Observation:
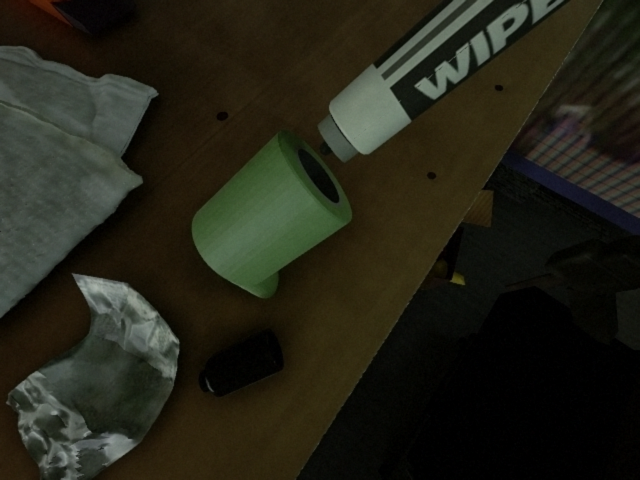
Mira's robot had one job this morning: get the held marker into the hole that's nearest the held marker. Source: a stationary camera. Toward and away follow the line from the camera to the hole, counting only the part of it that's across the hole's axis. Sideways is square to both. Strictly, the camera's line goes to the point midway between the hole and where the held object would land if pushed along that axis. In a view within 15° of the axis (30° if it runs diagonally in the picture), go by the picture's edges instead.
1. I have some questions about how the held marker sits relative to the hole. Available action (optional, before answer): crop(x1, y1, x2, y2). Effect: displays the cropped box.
crop(210, 0, 530, 320)
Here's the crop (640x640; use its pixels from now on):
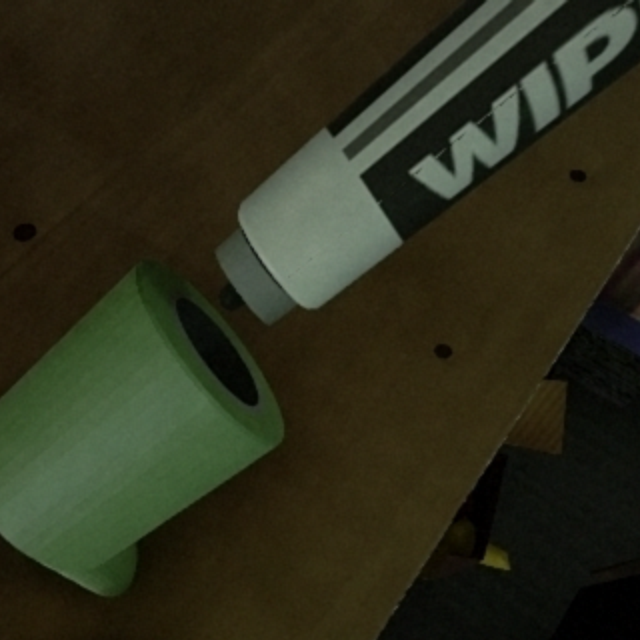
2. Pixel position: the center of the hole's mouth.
(219, 351)
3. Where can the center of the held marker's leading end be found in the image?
(221, 306)
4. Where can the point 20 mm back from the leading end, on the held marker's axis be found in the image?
(337, 208)
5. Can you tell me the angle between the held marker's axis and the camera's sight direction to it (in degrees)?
78
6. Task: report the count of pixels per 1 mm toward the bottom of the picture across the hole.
6.6
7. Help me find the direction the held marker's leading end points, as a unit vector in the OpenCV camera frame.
[-0.76, 0.50, 0.40]
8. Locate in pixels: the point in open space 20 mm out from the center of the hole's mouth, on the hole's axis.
(328, 263)
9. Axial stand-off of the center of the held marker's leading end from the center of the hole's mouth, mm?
4.7 mm
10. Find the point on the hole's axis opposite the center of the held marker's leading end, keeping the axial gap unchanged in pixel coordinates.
(242, 332)
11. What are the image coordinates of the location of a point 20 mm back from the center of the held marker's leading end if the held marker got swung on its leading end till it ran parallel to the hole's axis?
(336, 207)
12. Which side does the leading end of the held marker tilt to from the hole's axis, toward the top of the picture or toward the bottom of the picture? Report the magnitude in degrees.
0°
